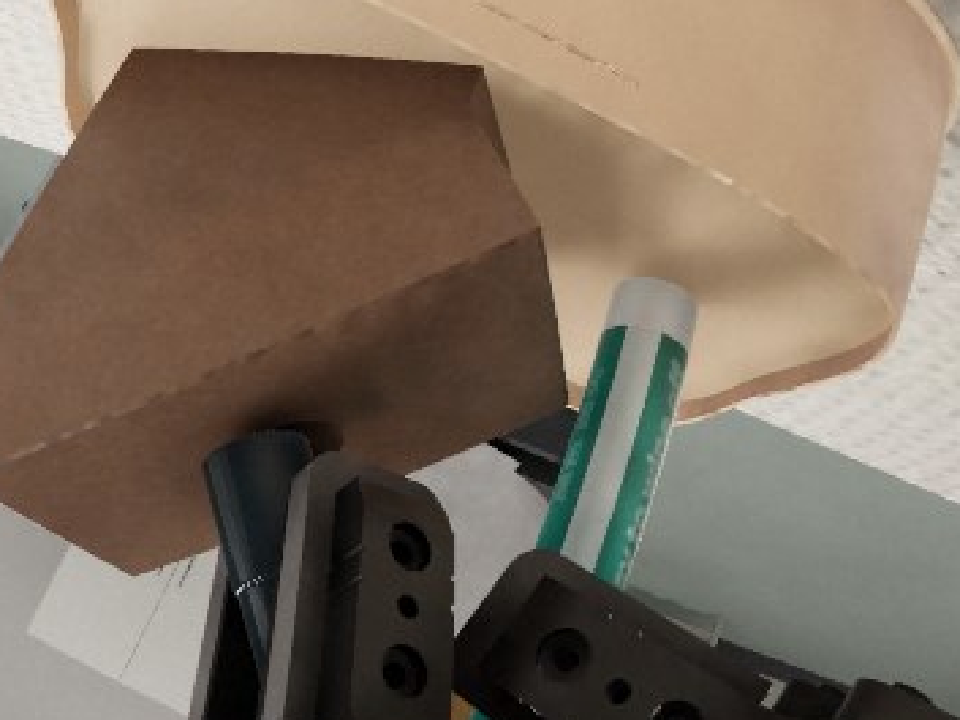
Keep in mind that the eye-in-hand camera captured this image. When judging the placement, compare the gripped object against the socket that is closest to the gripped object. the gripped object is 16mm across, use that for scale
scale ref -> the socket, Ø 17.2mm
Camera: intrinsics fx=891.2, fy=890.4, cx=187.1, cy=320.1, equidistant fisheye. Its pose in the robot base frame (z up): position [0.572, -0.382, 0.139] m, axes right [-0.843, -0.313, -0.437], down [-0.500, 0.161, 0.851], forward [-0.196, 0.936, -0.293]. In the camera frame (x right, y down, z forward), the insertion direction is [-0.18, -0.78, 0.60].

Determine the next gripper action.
Tilt the gripped object's tail end 7° nearer to the camera, pivoting on its leading end. Shift the gripped object 5 mm to the right and 8 mm further from the camera. Then guide it straight in.
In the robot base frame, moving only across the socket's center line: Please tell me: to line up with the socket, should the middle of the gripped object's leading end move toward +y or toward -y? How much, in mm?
4 mm +y
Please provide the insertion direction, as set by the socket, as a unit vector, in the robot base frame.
[0.43, 0.50, -0.76]
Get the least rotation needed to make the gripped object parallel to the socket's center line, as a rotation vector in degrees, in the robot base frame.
[4, 3, 4]
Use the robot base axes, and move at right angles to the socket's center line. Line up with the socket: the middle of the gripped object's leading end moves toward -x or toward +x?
-x
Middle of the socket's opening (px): (291, 451)
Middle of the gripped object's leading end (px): (254, 454)
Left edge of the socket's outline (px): (236, 466)
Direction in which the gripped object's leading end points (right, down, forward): [-0.22, -0.84, 0.50]
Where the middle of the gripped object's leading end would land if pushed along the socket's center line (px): (249, 436)
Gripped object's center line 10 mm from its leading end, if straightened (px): (270, 515)
